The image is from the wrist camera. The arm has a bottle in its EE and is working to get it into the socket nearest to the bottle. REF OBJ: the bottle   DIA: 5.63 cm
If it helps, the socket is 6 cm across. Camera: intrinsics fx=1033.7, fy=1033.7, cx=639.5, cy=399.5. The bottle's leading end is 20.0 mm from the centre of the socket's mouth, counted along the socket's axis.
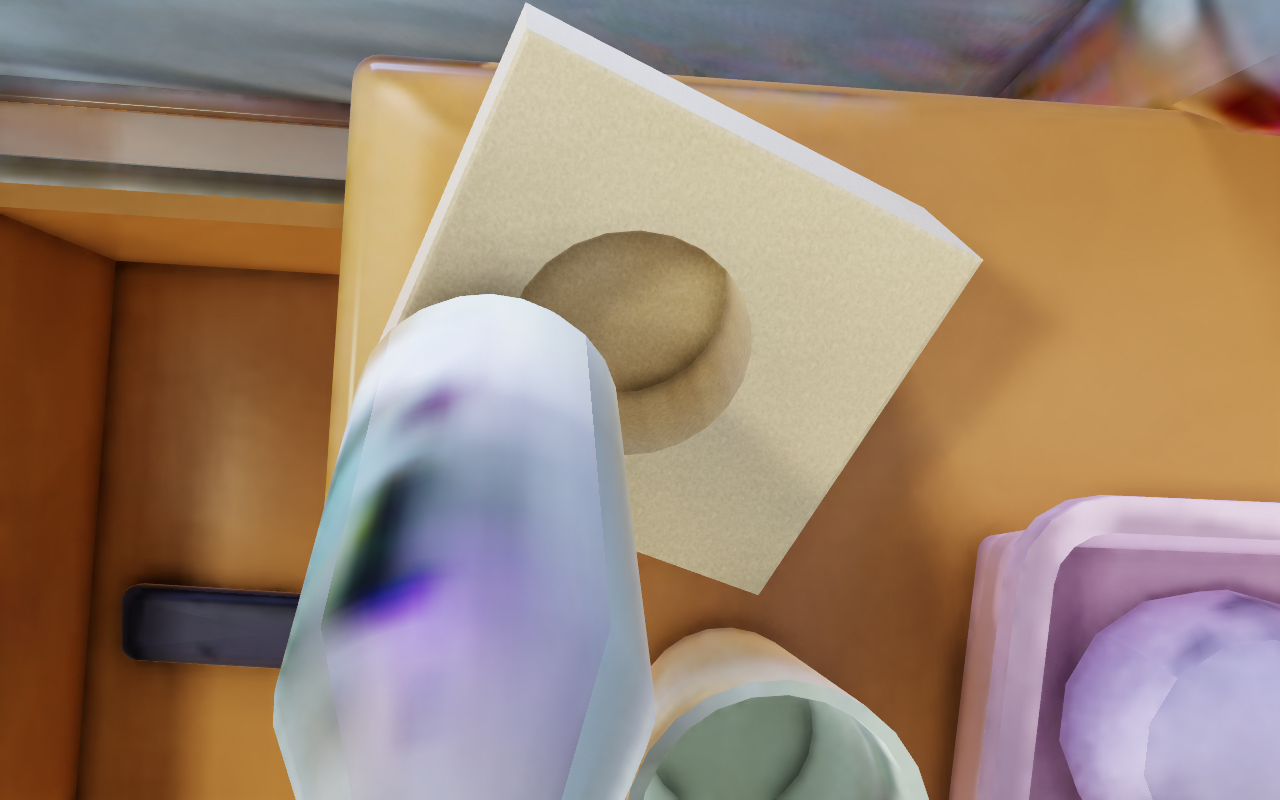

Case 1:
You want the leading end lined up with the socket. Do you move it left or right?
right

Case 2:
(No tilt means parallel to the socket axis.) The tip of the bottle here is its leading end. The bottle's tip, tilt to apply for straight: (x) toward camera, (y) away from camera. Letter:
y

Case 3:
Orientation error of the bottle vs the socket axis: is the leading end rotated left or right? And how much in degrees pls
right, 1°

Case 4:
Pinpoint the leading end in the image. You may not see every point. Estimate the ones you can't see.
(489, 394)

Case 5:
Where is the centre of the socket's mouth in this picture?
(630, 349)

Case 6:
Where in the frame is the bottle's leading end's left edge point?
(373, 402)

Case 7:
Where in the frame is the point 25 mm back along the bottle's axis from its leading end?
(485, 459)

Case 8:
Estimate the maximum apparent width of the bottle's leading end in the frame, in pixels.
232 px

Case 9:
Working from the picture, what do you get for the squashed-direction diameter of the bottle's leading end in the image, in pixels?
194 px

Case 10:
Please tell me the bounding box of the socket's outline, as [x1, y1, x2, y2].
[505, 230, 751, 455]

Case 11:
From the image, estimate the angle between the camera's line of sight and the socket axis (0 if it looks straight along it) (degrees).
25°

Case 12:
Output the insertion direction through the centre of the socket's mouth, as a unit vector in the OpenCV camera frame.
[-0.10, -0.46, 0.88]

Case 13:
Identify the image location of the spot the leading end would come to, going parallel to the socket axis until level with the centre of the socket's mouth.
(492, 356)
